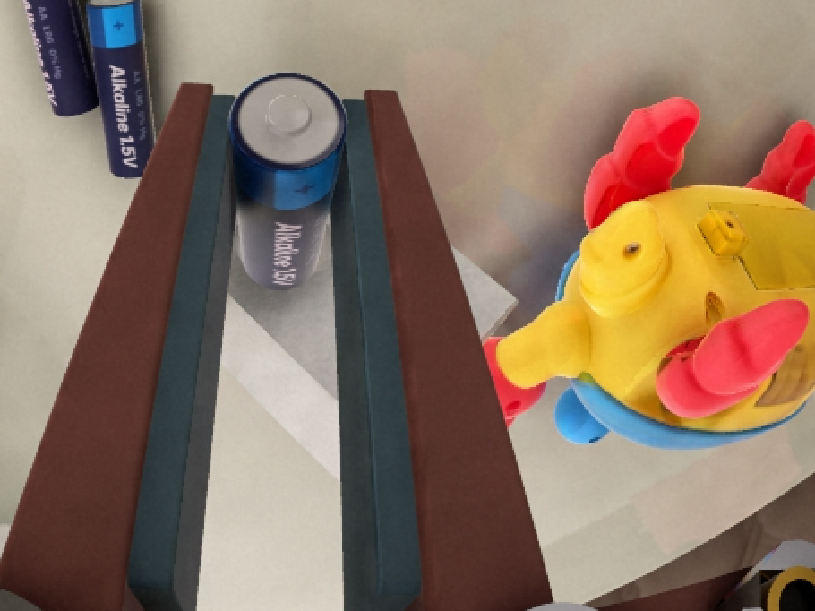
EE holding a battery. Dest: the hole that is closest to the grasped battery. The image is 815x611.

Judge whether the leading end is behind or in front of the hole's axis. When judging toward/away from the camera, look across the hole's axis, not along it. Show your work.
Leading end at (280, 254), hole at (283, 238)
Gap along the axis ≈ 3.2 mm
Pushed straight in, it lands at (279, 262)
Its miss has a component of 24.4 px toward the viewer
Scale that way ≈ 4.62 px/mm
Offset = 24.4 / 4.62 = 5.3 mm
Final answer: In front
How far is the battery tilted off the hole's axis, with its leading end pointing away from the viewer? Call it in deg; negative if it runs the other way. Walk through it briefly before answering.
Leading end at (280, 254)
50 mm back along its center line: (288, 113)
If it were straight, that would be at (289, 63)
The difference has a component of 47.0 px toward the viewer
At about 6.23 px/mm, that's 47.0 / 6.23 = 7.5 mm
Its back end leans asin(7.5 / 50) = 9° that way, so its leading end points away from the viewer
Final answer: +9
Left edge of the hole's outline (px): (235, 235)
